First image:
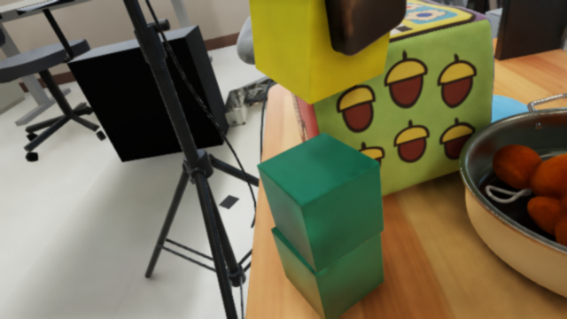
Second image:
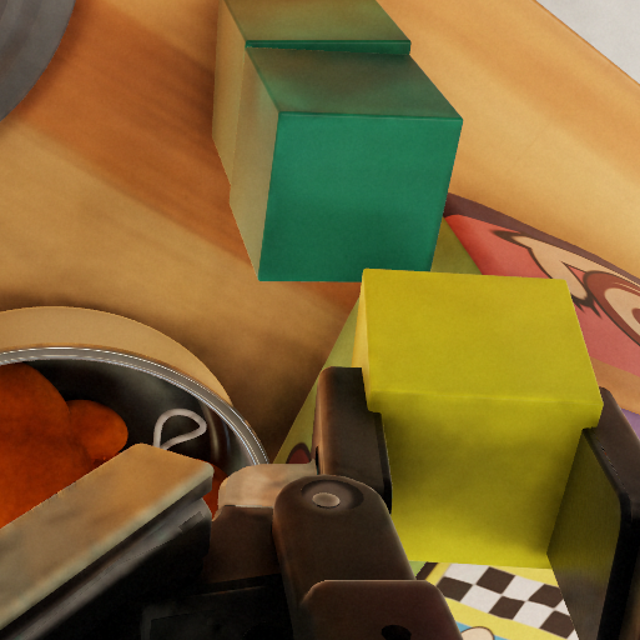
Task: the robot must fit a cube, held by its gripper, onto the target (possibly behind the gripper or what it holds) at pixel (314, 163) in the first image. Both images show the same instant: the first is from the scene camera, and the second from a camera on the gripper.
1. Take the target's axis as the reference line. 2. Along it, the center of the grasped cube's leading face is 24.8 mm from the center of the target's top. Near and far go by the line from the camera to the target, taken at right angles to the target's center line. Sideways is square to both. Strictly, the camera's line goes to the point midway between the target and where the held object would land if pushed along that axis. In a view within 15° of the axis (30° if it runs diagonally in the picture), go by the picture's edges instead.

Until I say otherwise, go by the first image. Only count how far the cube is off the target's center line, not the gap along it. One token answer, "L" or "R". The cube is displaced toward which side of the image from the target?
R

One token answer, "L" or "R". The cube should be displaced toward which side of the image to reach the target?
L

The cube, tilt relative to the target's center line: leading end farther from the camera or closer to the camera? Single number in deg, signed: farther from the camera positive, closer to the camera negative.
8

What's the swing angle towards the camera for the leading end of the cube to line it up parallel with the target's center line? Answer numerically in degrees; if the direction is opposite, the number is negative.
8

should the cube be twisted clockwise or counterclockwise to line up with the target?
clockwise

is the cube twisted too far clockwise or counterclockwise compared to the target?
counterclockwise

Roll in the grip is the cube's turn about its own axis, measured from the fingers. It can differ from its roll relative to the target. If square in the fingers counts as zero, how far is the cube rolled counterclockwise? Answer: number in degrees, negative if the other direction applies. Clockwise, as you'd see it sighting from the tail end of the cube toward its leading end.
1

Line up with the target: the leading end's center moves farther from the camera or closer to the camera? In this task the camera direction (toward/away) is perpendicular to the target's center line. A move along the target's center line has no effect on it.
Closer

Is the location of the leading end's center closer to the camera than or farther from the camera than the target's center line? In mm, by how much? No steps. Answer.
15.1 mm farther

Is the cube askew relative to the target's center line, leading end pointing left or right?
Left

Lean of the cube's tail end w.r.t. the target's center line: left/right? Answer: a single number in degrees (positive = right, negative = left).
10
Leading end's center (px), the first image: (317, 70)
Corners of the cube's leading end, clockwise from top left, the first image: (255, 68), (324, 44), (384, 73), (309, 104)
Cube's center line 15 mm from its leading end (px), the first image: (319, 23)
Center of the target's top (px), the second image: (358, 203)
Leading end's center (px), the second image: (449, 357)
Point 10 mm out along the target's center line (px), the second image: (375, 232)
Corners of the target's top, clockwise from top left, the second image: (279, 111), (466, 118), (429, 284), (256, 283)
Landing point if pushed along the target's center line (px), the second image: (403, 276)
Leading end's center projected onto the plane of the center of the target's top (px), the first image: (328, 136)
